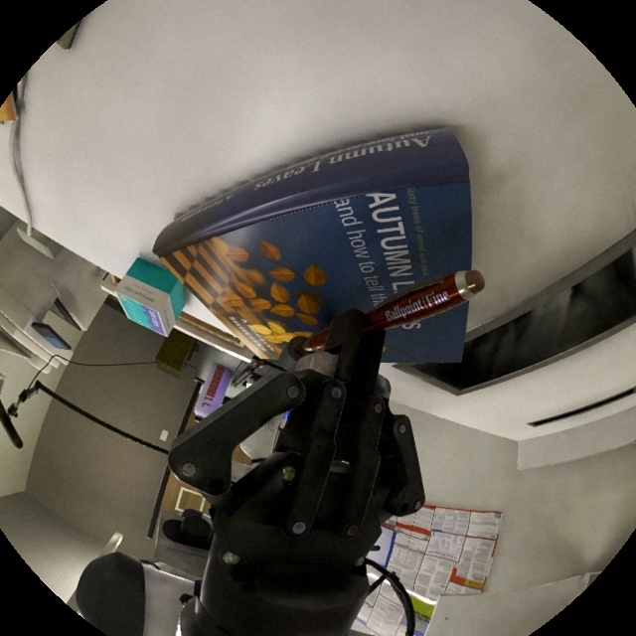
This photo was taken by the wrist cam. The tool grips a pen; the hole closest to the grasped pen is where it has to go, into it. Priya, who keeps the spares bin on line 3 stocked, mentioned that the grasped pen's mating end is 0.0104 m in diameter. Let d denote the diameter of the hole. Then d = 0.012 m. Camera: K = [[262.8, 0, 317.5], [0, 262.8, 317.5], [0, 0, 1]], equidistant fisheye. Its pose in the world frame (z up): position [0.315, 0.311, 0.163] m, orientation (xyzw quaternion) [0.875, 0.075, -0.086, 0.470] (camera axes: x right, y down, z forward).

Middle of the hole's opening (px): (302, 349)
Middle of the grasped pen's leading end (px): (305, 347)
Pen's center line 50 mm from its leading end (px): (343, 332)
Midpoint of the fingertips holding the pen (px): (360, 320)
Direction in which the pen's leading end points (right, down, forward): [-0.48, 0.26, 0.84]
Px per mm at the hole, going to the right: 1.3
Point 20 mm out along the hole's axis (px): (311, 339)
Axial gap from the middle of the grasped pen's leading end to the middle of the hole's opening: 2.1 mm
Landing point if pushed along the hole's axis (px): (304, 348)
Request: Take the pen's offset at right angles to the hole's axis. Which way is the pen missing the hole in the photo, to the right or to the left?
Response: It's missing it to the right.
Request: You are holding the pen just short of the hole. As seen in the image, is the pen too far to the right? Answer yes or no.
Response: Yes
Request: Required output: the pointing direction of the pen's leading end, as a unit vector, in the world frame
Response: [-0.48, -0.87, -0.14]
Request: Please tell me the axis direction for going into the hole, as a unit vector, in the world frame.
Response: [-0.34, -0.94, 0.00]
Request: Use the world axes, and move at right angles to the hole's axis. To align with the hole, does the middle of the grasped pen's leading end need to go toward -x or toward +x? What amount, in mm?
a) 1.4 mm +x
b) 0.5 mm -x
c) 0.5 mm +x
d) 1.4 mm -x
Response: d
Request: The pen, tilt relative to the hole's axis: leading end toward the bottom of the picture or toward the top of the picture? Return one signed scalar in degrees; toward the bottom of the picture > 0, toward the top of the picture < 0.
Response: -10
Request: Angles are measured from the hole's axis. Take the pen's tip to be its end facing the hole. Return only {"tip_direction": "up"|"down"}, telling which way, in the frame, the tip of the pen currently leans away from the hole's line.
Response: {"tip_direction": "up"}
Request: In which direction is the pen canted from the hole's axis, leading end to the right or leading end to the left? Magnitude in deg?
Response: Left, 7 deg
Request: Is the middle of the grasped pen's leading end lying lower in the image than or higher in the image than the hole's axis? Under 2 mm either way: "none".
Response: none
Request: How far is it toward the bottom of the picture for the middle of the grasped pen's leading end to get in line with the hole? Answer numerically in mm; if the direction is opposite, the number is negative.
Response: 1.1
